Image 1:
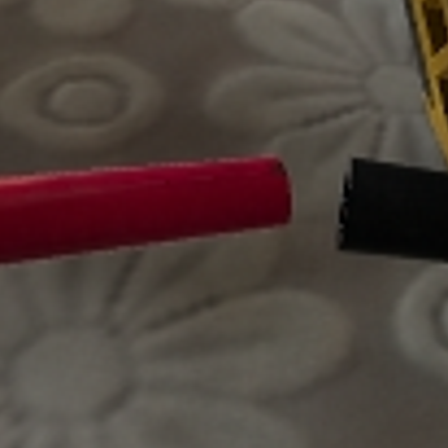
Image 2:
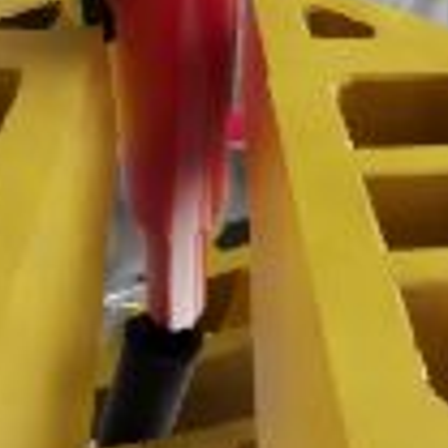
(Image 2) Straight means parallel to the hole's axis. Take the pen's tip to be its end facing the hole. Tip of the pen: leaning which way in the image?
Right

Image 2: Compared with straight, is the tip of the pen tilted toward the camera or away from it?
The tip is tilted 21° away from the camera.

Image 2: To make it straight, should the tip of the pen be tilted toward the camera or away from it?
The tip should be tilted 21° toward the camera.

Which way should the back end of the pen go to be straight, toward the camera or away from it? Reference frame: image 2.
Away from the camera, by 21°.
